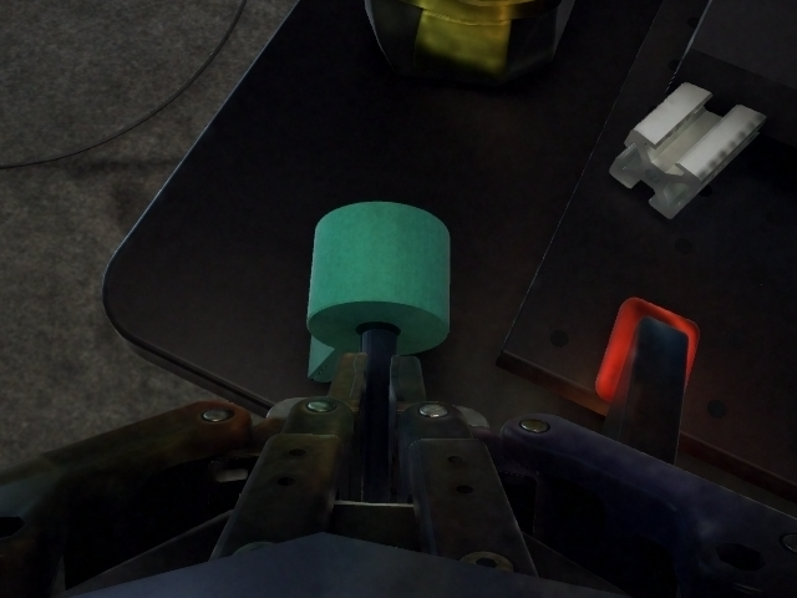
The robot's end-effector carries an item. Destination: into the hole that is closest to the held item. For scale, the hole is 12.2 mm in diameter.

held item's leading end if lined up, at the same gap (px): [377, 340]
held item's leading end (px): [378, 337]
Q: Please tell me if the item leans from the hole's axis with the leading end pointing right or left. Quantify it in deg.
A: left, 1 deg
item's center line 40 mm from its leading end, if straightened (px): [371, 492]
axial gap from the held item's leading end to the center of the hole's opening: 3 mm
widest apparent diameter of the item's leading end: 38 px
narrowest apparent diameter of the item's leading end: 18 px
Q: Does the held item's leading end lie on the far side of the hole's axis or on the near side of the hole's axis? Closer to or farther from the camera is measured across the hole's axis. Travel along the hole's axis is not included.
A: near side
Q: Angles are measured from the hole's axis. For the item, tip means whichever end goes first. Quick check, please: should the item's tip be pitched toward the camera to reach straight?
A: Yes
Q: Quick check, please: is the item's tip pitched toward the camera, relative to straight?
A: No
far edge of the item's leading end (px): [378, 346]
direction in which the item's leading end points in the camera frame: [0.02, -0.85, 0.52]
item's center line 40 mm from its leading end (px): [373, 487]
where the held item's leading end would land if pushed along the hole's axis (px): [379, 327]
